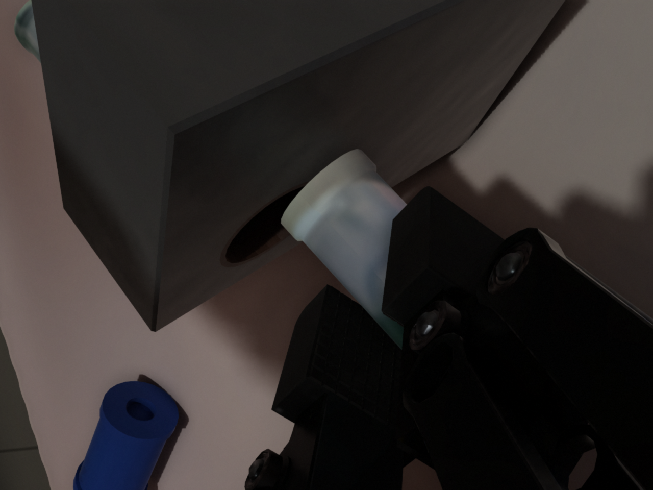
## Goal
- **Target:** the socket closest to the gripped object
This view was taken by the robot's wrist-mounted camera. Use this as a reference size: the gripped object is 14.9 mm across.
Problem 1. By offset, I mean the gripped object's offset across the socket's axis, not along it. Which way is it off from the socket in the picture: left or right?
Right
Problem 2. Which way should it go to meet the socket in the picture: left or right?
Left
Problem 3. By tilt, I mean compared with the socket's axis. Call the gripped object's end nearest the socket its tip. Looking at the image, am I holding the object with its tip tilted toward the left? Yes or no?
Yes
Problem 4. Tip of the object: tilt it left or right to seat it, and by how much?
Right by 3°
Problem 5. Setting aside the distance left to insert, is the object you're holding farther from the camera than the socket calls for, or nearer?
Nearer
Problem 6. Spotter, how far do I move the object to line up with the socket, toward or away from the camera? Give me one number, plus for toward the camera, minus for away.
-8.1 mm
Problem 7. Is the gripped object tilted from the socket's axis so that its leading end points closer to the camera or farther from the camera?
closer
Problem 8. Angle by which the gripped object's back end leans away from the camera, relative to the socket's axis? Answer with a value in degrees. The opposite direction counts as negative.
4
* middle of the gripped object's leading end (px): [321, 188]
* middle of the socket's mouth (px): [273, 225]
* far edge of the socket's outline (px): [285, 236]
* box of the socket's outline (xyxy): [225, 185, 319, 263]
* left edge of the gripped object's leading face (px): [281, 224]
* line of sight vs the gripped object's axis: 77°
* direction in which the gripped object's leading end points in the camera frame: [-0.67, -0.73, 0.16]
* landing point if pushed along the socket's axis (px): [309, 173]
